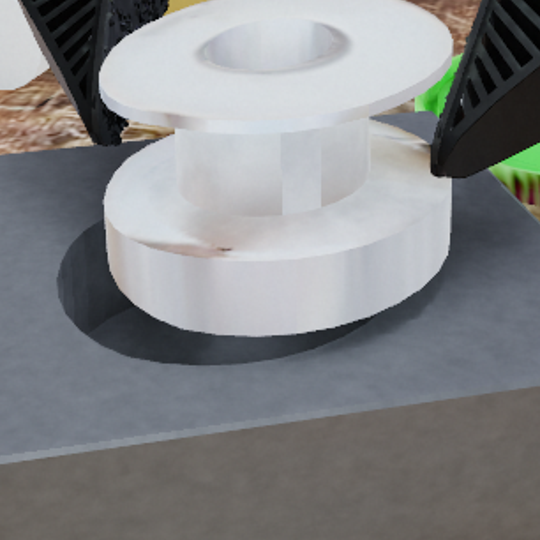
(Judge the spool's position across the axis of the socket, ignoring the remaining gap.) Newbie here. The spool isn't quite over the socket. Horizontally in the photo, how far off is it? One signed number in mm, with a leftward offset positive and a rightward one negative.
-7 mm

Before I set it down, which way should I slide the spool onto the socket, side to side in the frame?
Left

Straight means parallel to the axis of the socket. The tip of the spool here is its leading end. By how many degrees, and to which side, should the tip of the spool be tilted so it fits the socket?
2° to the left

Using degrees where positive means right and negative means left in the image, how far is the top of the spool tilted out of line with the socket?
-2°

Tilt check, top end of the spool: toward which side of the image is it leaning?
Left

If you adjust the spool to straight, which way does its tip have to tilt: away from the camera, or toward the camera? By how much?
Toward the camera, 2 degrees
